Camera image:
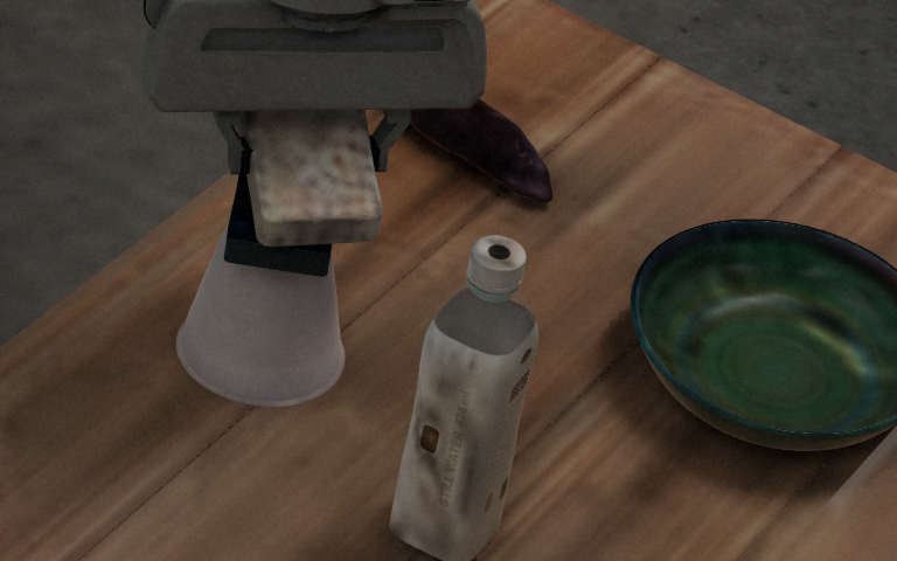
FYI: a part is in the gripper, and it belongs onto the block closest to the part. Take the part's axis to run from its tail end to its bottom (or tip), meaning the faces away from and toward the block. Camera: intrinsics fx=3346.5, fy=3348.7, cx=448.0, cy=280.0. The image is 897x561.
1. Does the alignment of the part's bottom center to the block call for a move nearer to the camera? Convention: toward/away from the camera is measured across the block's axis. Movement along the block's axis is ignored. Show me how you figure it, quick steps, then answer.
Bottom at (305, 167), block at (287, 170)
Gap along the axis ≈ 15.9 mm
Pushed straight on, it lands at (302, 188)
Its miss has a component of 15.1 px nearer to the camera
Scale that way ≈ 1.01 px/mm
Offset = 15.1 / 1.01 = 15.0 mm
=> no

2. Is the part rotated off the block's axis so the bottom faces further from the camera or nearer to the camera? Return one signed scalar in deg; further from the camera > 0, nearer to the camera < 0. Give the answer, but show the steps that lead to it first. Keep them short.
If it were straight, the part would be seen about 53° from end-on
It's seen about 39° from end-on
Its tail end leans 53 - 39 = 14° nearer to the camera, so its bottom points further from the camera
=> +14

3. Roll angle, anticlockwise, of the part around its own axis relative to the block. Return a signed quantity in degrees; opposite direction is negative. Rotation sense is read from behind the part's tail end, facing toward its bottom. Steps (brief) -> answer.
Across its bottom, its midline runs from (243, 169) to (366, 165)
Matched to the block, that would run from (243, 157) to (366, 177)
So it's rolled about 14° anticlockwise
=> +14

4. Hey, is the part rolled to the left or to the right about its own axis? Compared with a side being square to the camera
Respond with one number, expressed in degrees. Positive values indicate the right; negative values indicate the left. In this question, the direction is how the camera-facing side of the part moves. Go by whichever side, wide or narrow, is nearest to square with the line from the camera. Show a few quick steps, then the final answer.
Across its bottom, its midline runs from (243, 169) to (366, 165)
Square to the camera, that would run from (244, 153) to (366, 181)
So it's rolled about 19° to the right
=> +19
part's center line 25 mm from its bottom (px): (311, 141)
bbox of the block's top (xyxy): [227, 102, 345, 243]
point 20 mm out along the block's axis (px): (291, 144)
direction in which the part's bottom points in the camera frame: [-0.17, 0.59, 0.79]
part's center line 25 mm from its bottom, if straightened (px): (310, 134)
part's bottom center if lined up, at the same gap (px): (290, 150)
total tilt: 14°
